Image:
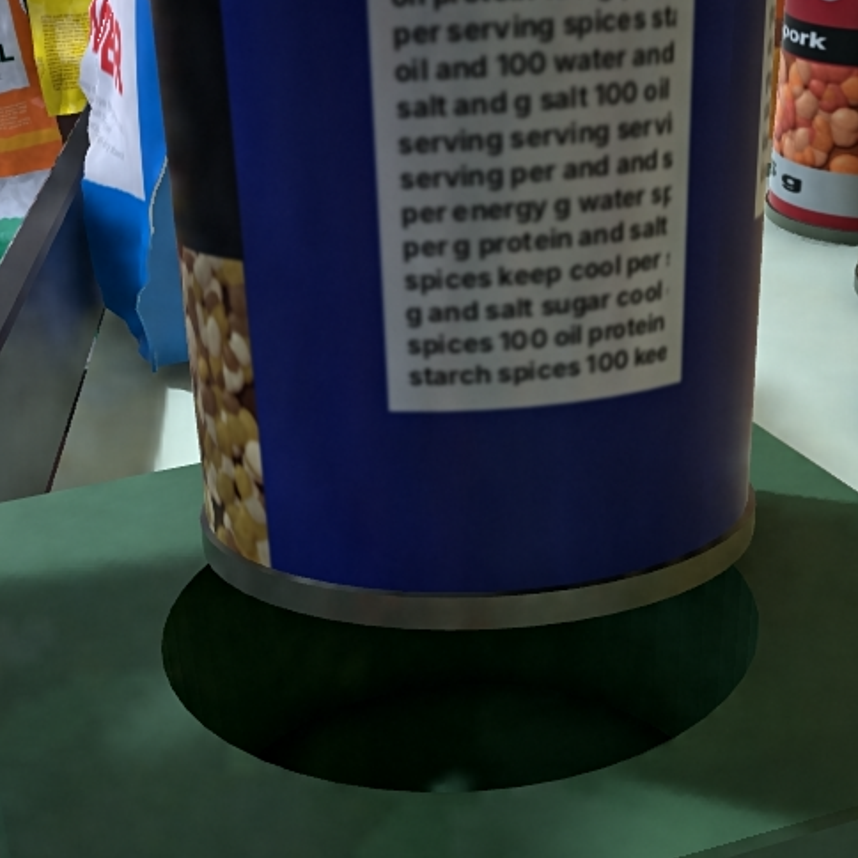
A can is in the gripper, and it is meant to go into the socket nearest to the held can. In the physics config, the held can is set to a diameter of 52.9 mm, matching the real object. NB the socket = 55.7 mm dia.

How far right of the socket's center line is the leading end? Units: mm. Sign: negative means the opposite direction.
2.2
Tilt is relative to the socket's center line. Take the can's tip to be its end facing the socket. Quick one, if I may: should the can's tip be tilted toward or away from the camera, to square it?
Away
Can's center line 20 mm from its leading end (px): [468, 313]
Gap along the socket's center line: 5.2 mm
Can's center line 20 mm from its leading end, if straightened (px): [466, 321]
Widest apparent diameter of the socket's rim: 596 px
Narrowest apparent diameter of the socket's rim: 309 px
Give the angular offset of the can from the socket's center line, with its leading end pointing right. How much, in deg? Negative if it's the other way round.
-1
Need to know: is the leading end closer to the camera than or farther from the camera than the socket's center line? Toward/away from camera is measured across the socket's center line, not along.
Farther
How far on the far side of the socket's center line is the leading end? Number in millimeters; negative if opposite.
8.5
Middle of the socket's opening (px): [455, 610]
